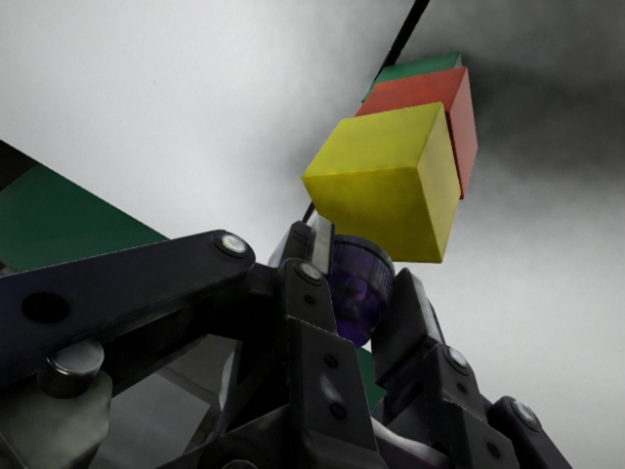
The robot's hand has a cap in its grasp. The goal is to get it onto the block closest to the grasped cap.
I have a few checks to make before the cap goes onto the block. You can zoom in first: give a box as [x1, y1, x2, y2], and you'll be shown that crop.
[230, 0, 570, 340]
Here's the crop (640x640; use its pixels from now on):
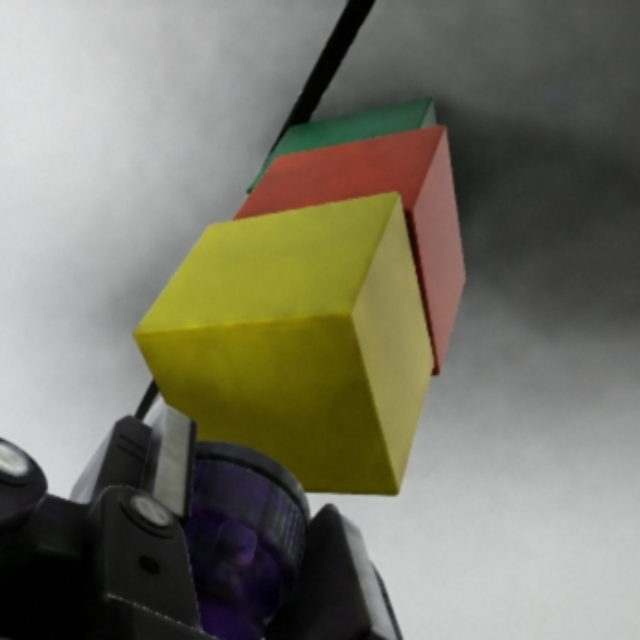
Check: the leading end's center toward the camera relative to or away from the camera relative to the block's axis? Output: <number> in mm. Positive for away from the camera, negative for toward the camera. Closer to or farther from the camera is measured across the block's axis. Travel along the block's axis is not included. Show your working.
Leading end at (225, 503), block at (265, 416)
Gap along the axis ≈ 30.7 mm
Pushed straight on, it lands at (273, 398)
Its miss has a component of 19.9 px toward the camera
Scale that way ≈ 3.21 px/mm
Offset = 19.9 / 3.21 = 6.2 mm
So: -6.2
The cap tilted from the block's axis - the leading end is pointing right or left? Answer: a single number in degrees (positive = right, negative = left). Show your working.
Leading end at (225, 503)
20 mm back along its center line: (201, 585)
If it were straight, that would be at (186, 587)
The difference has a component of 13.2 px right
At about 5.85 px/mm, that's 13.2 / 5.85 = 2.3 mm
Its rear end leans asin(2.3 / 20) = 7° that way, so its leading end points left
So: -7
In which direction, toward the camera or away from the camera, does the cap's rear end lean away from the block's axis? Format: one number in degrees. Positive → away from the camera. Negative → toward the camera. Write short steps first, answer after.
If it were straight, the cap would be seen about 54° from end-on
It's seen about 47° from end-on
Its rear end leans 54 - 47 = 7° toward the camera, so its leading end points away from the camera
So: -7
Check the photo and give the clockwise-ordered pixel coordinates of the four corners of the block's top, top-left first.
(129, 334), (349, 312), (400, 498), (204, 491)
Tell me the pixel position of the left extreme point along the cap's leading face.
(146, 473)
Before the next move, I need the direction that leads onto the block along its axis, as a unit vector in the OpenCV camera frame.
[0.40, -0.68, 0.62]
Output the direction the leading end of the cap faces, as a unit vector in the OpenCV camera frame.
[0.27, -0.65, 0.71]
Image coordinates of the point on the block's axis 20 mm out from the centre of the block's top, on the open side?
(235, 481)
